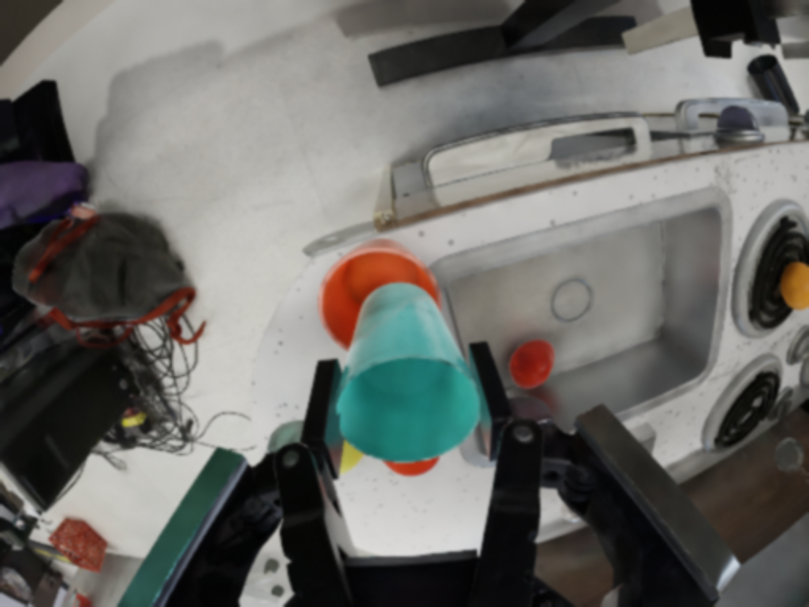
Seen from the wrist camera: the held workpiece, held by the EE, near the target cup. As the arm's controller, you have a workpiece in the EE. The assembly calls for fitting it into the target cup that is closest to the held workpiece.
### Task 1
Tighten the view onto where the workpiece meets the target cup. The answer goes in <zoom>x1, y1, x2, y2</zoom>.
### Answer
<zoom>300, 200, 550, 450</zoom>
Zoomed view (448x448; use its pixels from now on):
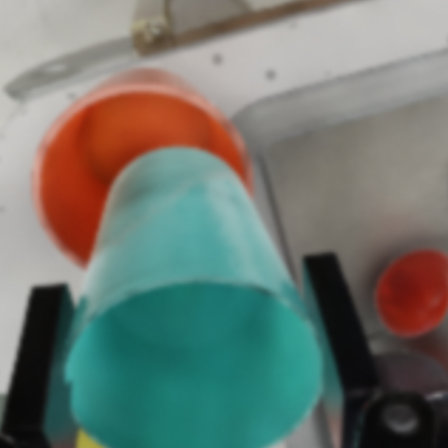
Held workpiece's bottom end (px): (177, 209)
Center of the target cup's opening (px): (142, 191)
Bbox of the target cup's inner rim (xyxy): [39, 92, 245, 279]
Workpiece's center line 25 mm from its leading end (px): (182, 262)
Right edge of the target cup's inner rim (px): (245, 190)
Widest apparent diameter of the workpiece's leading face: 141 px
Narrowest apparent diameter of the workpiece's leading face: 122 px
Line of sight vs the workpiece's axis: 29.1°
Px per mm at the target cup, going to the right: 3.8
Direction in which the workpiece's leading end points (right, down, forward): [-0.06, -0.45, 0.89]
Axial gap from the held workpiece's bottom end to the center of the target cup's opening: 1.1 mm

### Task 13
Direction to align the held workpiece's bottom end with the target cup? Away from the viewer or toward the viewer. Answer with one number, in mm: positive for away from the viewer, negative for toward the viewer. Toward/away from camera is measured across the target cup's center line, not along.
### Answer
-4.7

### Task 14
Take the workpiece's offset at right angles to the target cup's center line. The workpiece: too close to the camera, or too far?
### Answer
Too far

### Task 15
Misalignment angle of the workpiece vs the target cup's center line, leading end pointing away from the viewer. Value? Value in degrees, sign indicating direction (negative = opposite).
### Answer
-2.3
